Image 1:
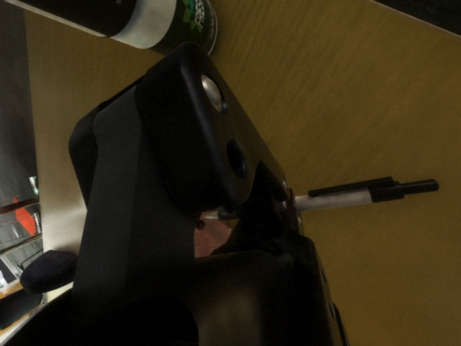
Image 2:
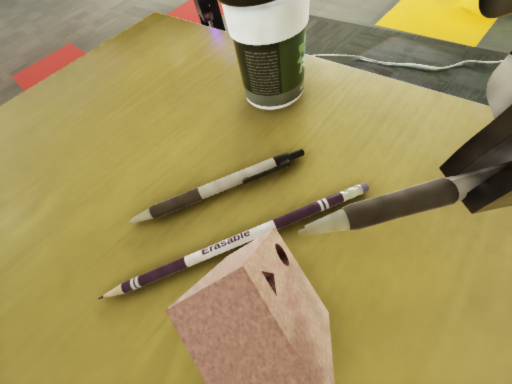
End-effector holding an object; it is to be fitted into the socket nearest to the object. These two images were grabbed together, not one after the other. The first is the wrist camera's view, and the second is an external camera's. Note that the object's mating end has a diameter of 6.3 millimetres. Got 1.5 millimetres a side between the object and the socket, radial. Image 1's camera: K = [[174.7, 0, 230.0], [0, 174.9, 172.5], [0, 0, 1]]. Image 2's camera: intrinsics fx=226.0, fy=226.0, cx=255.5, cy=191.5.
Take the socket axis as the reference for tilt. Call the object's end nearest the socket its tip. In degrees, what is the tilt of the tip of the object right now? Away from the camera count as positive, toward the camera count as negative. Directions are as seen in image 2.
-13°

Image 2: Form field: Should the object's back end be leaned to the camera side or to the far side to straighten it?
The back end should be leaned 13° to the camera side.

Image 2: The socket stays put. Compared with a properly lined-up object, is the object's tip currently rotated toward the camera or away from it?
The tip is rotated 13° toward the camera.

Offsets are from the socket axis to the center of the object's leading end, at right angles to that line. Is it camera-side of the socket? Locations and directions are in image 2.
No.

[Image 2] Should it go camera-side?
Yes.

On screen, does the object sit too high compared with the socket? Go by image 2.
Yes

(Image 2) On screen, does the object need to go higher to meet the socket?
No

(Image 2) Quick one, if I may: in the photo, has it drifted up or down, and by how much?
Up, 4 mm

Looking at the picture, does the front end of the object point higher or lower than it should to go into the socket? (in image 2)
higher

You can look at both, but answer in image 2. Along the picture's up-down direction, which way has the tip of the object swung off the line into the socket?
Upward

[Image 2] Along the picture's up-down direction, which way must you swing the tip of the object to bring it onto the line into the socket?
Downward
